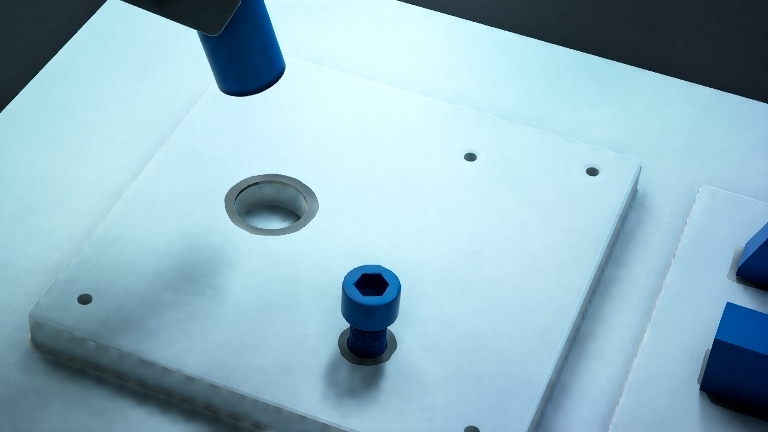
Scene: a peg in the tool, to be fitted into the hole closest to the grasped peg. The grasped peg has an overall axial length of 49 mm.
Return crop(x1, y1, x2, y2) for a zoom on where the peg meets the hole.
crop(80, 0, 400, 320)
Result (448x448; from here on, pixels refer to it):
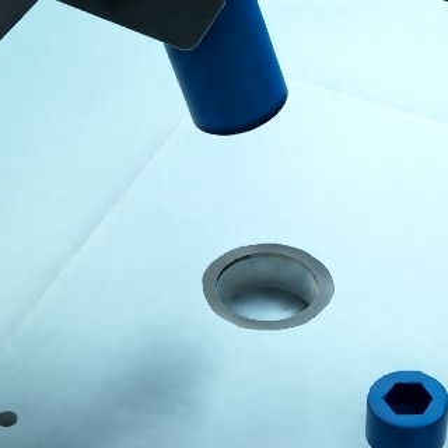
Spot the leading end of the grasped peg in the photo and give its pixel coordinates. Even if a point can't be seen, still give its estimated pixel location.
(240, 106)
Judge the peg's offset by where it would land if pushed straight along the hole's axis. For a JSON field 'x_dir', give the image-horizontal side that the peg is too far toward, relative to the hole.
left
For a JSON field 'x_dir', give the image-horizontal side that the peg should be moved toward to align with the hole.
right
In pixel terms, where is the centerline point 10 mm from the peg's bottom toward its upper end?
(222, 55)
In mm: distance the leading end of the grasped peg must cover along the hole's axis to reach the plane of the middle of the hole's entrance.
38 mm
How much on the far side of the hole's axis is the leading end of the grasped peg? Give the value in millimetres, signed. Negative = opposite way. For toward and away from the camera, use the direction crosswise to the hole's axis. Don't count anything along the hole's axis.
0
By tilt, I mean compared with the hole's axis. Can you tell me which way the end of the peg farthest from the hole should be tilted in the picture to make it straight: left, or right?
Right
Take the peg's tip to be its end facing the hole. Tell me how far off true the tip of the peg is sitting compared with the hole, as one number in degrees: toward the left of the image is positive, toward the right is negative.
-17°
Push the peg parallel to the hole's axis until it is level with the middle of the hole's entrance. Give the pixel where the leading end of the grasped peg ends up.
(239, 284)
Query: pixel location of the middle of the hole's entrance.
(267, 286)
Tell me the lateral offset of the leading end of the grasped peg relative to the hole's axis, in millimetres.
5
